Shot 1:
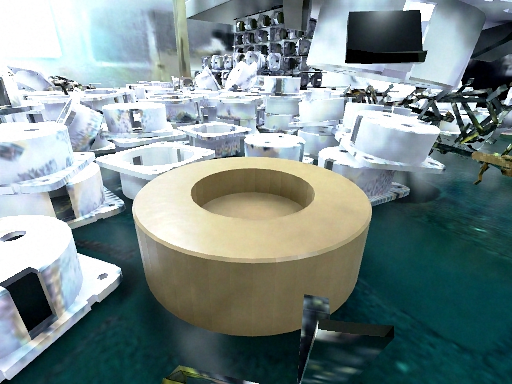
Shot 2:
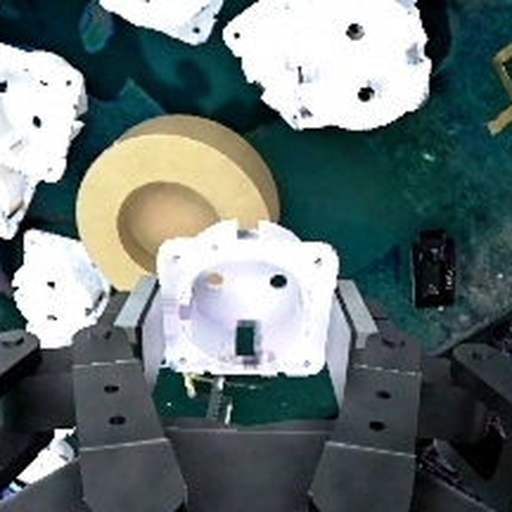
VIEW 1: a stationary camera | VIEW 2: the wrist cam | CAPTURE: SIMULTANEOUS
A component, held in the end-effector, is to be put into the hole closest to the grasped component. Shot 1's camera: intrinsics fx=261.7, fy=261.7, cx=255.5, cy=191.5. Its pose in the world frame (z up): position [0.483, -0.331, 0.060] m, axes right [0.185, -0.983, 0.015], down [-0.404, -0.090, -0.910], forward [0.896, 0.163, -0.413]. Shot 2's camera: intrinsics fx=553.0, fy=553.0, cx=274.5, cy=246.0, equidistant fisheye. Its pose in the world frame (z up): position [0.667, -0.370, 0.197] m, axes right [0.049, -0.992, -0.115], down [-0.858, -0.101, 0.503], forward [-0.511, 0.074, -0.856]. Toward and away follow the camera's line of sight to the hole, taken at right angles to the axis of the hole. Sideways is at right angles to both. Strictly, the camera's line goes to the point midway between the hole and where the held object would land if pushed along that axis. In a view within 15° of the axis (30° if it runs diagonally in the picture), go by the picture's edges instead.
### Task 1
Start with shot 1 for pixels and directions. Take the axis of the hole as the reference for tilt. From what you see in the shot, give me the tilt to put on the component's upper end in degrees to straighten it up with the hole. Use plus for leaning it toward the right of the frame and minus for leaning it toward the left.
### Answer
-9°
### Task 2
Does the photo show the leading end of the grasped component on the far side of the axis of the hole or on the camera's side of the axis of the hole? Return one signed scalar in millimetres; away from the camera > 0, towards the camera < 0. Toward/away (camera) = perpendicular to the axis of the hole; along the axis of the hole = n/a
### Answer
+8.4
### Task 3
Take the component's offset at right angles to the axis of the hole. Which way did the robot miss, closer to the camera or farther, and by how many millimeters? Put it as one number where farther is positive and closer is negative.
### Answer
+8.4 mm
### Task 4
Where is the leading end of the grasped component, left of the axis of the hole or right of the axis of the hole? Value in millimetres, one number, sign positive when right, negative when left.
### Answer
+34.8
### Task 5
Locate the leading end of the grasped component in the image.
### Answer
(374, 78)
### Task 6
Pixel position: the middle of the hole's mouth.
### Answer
(253, 188)
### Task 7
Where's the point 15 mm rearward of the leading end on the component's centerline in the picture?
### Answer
(394, 18)
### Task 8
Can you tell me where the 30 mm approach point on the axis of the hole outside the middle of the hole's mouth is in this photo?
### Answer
(254, 97)
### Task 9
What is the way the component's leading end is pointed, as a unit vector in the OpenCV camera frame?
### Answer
[-0.16, 0.89, 0.42]
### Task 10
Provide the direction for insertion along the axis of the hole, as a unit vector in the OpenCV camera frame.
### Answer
[-0.02, 0.91, 0.41]
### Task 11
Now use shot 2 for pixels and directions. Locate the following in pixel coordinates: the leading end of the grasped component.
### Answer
(246, 278)
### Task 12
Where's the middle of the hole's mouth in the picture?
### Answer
(169, 232)
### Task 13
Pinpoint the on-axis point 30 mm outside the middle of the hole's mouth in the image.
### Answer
(144, 276)
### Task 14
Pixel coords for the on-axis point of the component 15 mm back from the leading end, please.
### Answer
(246, 308)
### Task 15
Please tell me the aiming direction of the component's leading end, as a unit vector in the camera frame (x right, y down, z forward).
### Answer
[-0.04, -0.50, 0.87]
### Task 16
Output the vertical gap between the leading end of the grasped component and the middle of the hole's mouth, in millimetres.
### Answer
35.8 mm
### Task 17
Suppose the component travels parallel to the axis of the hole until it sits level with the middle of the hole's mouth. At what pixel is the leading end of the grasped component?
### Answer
(262, 223)
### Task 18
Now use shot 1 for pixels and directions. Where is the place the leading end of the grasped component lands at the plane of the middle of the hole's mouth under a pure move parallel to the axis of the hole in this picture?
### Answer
(354, 188)
